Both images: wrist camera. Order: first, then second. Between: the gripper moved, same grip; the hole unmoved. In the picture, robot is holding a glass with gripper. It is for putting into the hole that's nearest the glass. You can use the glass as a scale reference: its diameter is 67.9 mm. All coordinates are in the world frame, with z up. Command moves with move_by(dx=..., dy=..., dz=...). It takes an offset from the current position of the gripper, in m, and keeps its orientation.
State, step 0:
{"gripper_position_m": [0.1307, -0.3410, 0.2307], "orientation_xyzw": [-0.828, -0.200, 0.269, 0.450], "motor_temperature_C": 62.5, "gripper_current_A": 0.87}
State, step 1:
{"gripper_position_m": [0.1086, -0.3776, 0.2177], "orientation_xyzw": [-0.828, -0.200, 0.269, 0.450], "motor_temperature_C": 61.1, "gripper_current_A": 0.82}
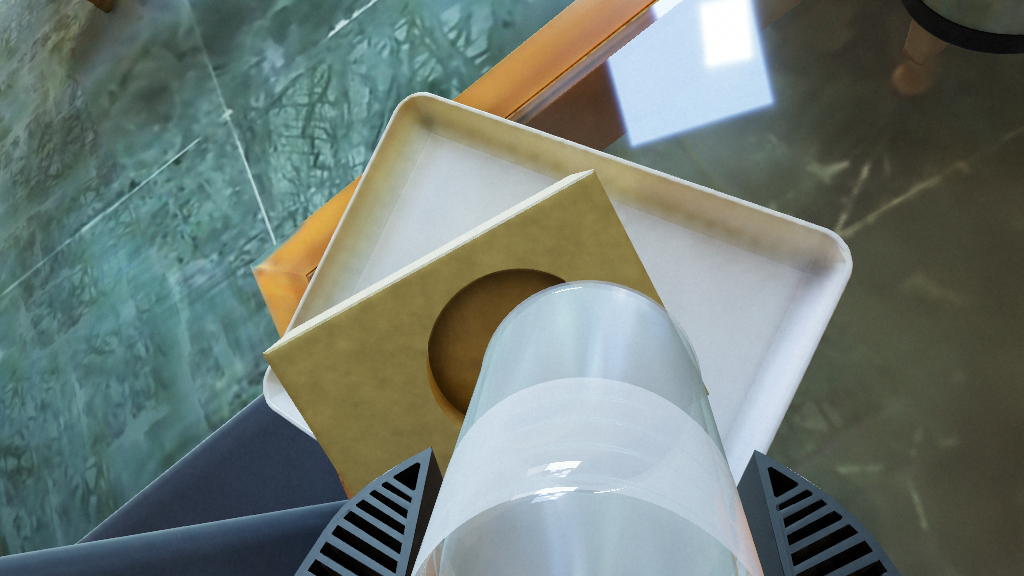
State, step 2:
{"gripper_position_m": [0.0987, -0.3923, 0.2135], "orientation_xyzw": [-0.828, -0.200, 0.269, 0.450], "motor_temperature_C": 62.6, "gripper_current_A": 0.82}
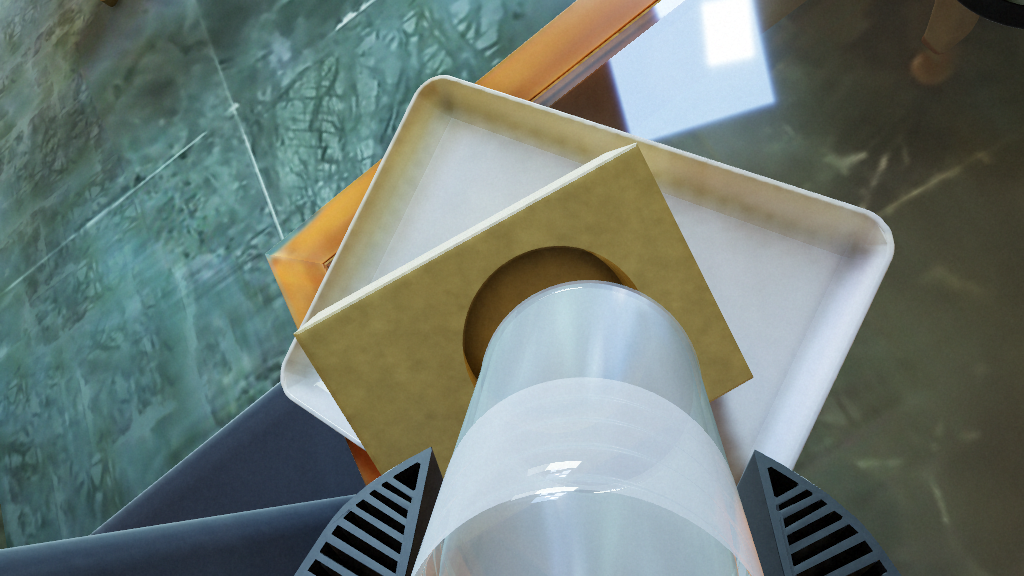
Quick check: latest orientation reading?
[-0.828, -0.200, 0.269, 0.450]

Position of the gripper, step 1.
[0.1086, -0.3776, 0.2177]

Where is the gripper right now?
[0.0987, -0.3923, 0.2135]
